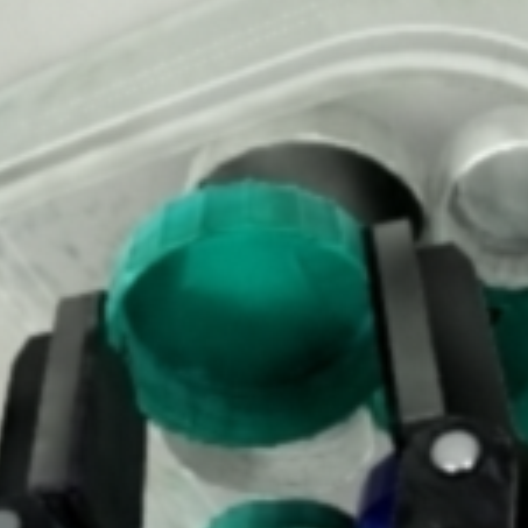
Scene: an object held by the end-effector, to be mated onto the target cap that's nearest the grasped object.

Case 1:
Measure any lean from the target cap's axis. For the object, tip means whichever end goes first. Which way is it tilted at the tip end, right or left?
left
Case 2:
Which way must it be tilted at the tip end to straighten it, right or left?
right
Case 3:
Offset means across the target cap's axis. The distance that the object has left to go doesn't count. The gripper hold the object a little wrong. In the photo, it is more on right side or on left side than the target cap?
Left side
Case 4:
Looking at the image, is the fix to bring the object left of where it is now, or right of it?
The fix is to bring it right.
